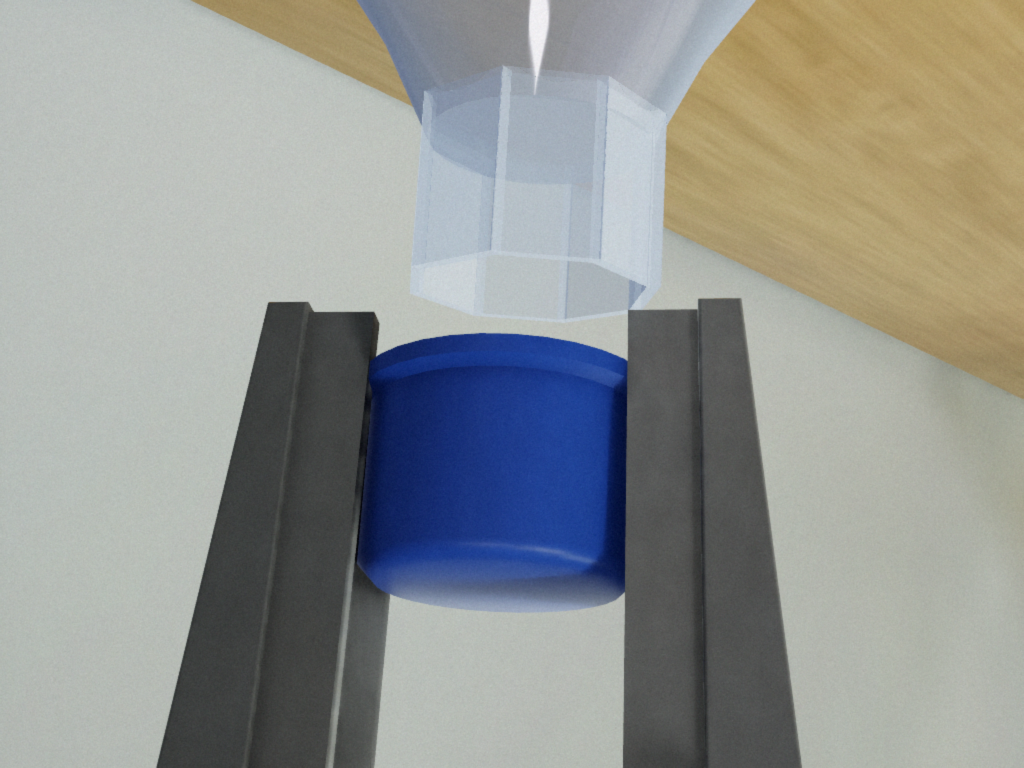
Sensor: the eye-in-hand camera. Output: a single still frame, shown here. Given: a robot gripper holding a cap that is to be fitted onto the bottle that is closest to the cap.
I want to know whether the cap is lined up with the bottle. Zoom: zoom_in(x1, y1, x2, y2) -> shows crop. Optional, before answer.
zoom_in(300, 190, 800, 690)
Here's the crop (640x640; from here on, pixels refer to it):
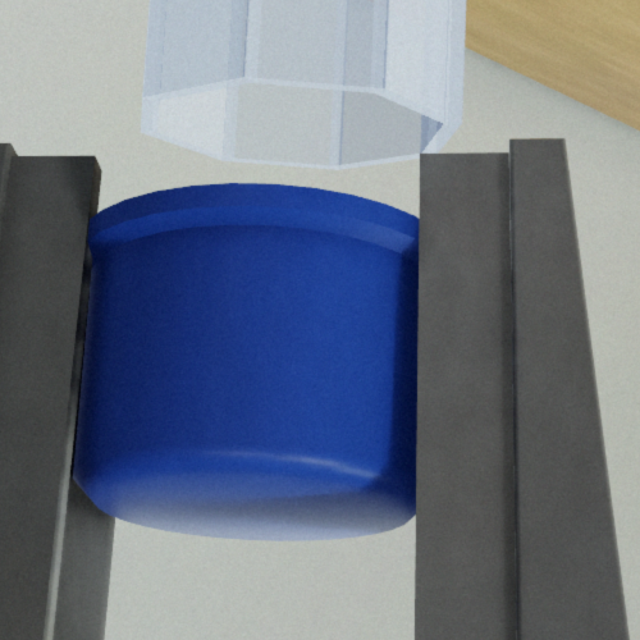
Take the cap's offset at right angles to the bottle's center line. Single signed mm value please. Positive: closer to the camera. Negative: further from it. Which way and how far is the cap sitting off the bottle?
-12
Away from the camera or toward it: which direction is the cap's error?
Away from the camera.
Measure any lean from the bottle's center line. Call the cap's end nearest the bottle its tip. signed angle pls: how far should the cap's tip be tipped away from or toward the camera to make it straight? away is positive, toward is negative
-10°
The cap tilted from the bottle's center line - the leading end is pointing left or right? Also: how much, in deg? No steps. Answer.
left, 1 deg
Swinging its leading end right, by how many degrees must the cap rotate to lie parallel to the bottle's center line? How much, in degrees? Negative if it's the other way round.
+1
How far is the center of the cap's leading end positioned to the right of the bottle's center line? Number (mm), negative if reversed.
-2
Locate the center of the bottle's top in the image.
(295, 128)
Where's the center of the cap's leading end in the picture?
(265, 258)
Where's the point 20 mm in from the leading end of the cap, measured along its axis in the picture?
(254, 476)
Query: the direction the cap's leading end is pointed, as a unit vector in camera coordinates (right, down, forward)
[0.04, -0.93, 0.36]
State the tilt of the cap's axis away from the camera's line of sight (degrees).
69 deg
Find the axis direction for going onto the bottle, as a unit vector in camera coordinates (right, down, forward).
[0.06, -0.98, 0.20]
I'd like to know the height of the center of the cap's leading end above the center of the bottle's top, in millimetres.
9 mm
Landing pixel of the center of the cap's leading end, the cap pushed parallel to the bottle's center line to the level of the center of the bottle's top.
(270, 163)
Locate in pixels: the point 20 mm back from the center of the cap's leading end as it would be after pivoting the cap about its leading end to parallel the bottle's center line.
(251, 481)
